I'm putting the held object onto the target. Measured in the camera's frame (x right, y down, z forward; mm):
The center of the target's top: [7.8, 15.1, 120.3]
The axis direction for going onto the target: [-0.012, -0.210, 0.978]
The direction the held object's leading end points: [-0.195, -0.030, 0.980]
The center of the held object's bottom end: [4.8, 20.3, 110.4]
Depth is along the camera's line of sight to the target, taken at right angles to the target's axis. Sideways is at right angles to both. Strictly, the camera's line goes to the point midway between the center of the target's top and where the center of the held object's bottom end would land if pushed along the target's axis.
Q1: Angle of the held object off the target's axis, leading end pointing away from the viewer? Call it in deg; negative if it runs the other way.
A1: 8
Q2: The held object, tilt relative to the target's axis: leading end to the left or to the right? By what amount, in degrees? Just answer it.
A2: left, 12°
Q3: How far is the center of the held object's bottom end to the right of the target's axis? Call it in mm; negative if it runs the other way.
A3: -3.6
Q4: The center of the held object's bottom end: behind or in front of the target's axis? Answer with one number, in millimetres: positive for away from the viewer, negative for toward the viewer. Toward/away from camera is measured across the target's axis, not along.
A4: 2.4
